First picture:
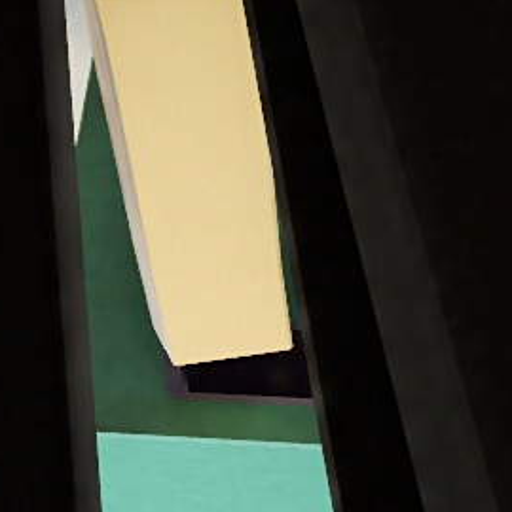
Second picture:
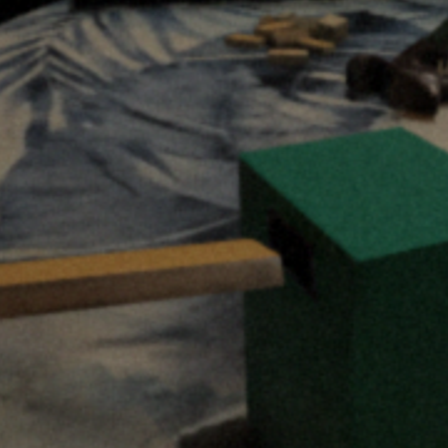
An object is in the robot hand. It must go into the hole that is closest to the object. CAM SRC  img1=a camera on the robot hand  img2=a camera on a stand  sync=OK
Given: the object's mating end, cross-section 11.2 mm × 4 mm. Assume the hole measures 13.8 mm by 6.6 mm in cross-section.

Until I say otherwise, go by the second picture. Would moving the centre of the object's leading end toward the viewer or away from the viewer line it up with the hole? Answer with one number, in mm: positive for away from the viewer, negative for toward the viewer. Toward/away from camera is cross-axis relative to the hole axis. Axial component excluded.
1.8
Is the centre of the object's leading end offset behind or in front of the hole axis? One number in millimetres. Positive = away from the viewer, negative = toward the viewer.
-1.8
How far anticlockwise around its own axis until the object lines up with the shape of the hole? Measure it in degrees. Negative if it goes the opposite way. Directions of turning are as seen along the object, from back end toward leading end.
-12.3
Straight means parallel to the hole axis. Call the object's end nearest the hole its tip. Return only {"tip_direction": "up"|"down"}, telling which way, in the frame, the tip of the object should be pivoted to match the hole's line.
{"tip_direction": "up"}
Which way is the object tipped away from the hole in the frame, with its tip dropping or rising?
dropping
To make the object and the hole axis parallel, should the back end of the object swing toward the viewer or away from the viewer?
away
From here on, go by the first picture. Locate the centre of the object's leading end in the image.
[222, 338]
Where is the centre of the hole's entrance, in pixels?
[248, 361]
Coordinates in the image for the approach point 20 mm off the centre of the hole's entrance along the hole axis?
[227, 230]
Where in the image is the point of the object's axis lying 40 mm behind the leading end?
[169, 69]
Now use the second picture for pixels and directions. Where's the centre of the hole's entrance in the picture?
[291, 251]
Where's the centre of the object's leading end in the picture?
[267, 260]
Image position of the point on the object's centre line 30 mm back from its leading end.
[45, 286]
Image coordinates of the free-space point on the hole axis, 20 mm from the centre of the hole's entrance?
[156, 281]
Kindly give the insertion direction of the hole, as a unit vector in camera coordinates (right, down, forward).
[0.92, -0.22, 0.33]
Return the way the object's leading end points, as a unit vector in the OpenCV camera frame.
[0.92, -0.13, 0.36]
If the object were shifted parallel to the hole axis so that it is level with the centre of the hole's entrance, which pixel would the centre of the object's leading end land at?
[297, 254]
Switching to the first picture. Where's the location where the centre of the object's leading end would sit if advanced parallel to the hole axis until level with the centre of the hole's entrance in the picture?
[227, 364]
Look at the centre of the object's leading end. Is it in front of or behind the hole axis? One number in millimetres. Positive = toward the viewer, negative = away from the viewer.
0.0
